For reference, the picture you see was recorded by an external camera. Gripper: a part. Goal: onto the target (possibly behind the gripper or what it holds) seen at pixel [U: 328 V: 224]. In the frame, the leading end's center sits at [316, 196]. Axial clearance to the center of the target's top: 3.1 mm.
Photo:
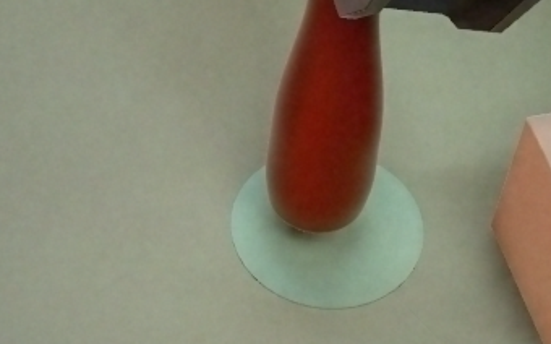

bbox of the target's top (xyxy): [230, 149, 423, 307]
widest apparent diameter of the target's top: 193 px
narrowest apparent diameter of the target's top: 156 px
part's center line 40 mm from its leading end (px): [340, 30]
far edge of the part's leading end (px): [322, 160]
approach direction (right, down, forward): [-0.13, 0.67, 0.73]
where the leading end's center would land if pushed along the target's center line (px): [314, 207]
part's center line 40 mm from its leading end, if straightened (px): [340, 35]
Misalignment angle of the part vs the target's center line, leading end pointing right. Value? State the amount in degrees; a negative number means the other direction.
0
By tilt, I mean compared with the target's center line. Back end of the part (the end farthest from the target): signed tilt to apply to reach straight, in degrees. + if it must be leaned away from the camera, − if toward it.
-2°
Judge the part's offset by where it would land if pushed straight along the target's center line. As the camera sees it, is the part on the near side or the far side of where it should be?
the far side
